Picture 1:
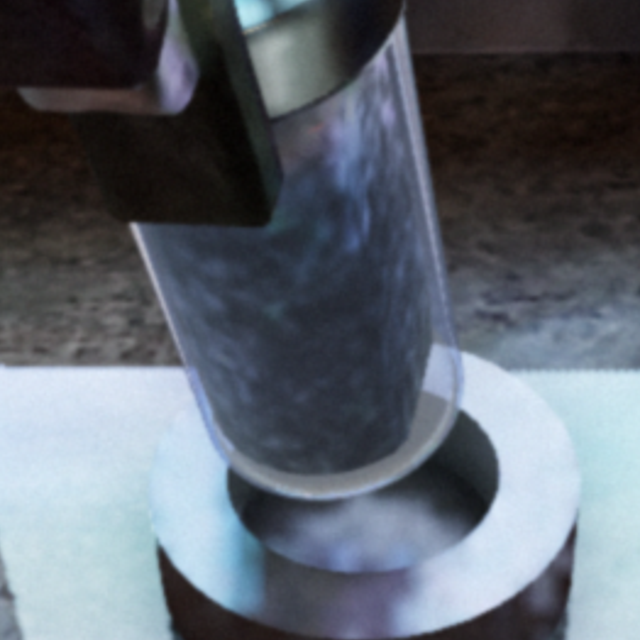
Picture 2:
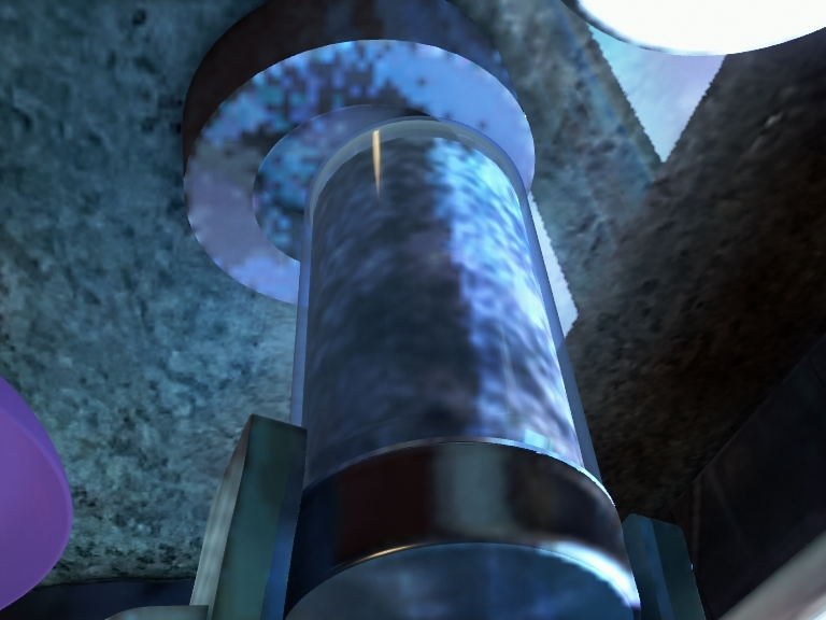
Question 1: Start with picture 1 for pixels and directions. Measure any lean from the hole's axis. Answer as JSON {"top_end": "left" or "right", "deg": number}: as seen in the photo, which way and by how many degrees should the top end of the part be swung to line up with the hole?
{"top_end": "right", "deg": 8}

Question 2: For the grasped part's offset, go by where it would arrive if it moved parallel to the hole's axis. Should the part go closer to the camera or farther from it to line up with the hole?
Closer

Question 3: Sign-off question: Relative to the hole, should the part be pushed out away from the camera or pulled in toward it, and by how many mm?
In toward the camera, 8.4 mm

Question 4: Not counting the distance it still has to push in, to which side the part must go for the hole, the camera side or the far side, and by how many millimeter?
To the camera side, 8.4 mm.

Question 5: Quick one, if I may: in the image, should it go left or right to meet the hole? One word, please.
right

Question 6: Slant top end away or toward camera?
away
